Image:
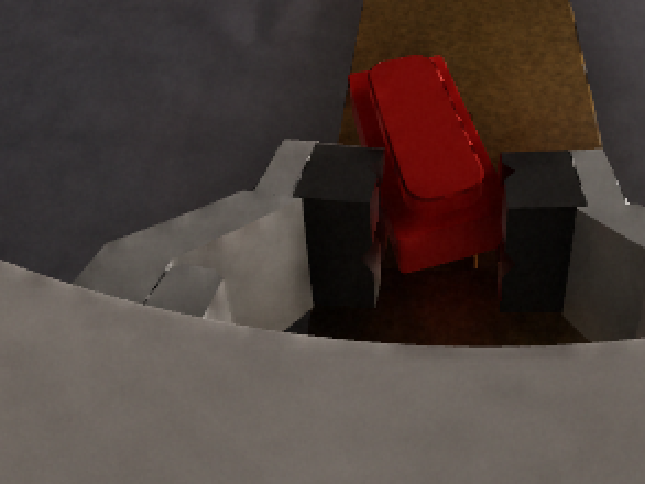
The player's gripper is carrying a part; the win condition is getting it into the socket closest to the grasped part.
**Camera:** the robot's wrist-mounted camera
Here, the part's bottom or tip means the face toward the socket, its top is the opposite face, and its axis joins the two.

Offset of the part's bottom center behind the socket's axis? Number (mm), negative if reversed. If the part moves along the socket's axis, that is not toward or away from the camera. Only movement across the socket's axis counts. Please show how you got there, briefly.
Bottom at [424, 176], socket at [422, 184]
Gap along the axis ≈ 8.2 mm
Pushed straight in, it lands at [425, 203]
Its miss has a component of 19.0 px toward the viewer
Scale that way ≈ 4.85 px/mm
Offset = 19.0 / 4.85 = 3.9 mm
Answer: -3.9
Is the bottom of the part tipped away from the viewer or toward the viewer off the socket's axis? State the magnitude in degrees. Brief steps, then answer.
If it were straight, the part would be seen about 35° from end-on
It's seen about 34° from end-on
Its top leans 35 - 34 = 1° toward the viewer, so its bottom points away from the viewer
Answer: 1° away
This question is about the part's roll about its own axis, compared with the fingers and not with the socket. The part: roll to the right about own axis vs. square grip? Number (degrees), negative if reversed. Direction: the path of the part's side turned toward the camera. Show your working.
Across its bottom, its midline runs from [373, 187] to [473, 163]
Square in the fingers, that would run from [372, 173] to [476, 177]
So it's rolled about 20° to the right
Answer: 20
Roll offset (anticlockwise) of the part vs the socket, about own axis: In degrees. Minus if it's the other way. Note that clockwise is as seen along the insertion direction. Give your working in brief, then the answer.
Across its bottom, its midline runs from [373, 187] to [473, 163]
Matched to the socket, that would run from [372, 174] to [476, 176]
So it's rolled about 19° anticlockwise
Answer: 19
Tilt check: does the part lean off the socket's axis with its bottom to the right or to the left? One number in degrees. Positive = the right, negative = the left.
0
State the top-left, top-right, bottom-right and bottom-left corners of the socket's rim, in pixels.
[378, 111], [473, 113], [477, 270], [361, 267]
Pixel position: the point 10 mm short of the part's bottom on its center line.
[422, 137]
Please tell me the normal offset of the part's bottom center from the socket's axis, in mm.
3.9
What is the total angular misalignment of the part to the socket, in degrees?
1
